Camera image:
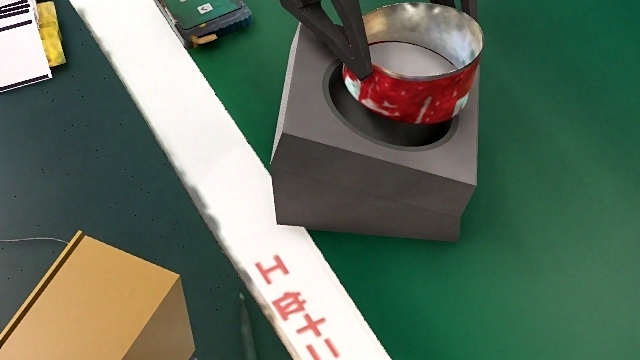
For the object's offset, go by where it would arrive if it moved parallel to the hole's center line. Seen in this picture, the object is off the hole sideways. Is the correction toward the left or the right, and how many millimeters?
Toward the left, 4.1 mm

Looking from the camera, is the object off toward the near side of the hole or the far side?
Far side

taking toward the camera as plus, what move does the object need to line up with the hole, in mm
+14.6 mm

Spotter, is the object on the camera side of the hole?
No

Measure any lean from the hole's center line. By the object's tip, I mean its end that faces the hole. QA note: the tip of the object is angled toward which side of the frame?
Right
